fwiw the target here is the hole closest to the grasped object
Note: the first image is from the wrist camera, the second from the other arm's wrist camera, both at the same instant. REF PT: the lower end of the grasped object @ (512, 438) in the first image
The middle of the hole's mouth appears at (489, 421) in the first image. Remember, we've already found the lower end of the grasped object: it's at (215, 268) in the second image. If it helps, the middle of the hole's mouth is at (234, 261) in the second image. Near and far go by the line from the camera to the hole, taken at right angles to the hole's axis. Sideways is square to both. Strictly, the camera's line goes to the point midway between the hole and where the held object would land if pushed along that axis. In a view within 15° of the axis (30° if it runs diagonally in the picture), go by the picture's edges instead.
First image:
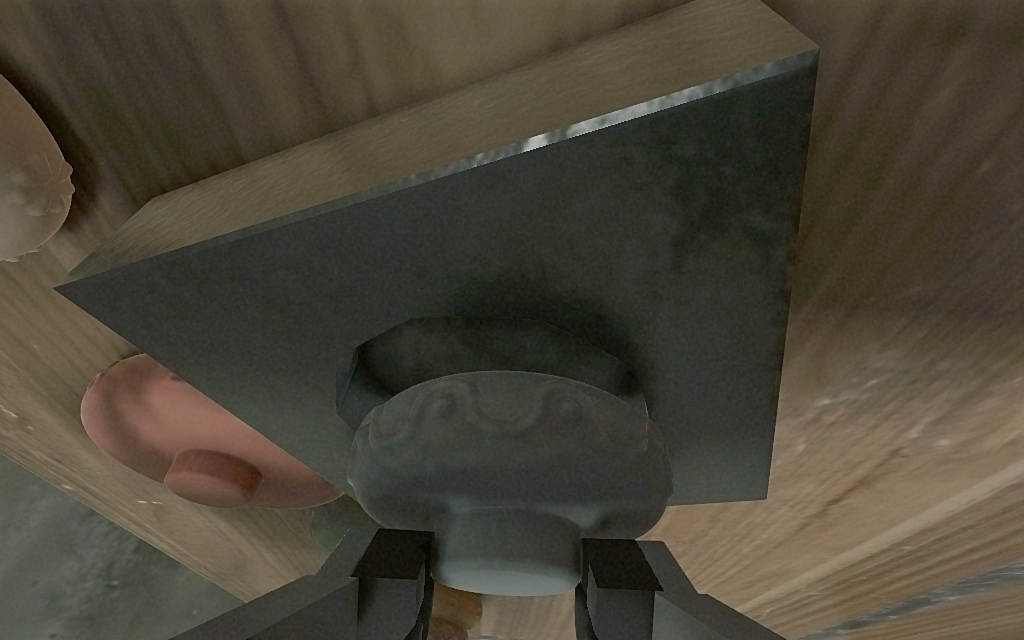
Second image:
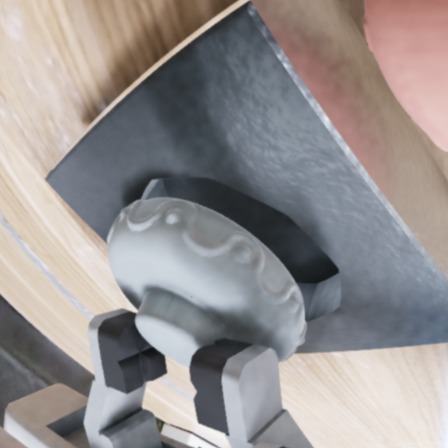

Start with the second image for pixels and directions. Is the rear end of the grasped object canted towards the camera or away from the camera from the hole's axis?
Towards
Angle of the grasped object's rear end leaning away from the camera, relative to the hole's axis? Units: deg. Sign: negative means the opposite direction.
-2
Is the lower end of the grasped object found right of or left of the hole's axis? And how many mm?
4.3 mm left
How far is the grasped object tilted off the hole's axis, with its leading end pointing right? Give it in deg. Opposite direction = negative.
+3
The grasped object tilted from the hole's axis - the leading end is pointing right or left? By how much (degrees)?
3° right
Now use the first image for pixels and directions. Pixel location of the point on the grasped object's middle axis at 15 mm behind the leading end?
(508, 512)
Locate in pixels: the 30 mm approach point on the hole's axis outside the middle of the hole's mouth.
(472, 578)
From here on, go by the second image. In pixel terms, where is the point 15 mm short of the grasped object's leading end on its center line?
(192, 311)
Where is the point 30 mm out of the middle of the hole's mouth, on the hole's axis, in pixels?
(195, 356)
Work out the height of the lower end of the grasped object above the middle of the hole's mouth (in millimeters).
3.2
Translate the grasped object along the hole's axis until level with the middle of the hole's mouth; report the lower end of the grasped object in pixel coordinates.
(219, 258)
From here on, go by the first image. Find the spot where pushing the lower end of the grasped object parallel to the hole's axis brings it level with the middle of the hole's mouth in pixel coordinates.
(513, 424)
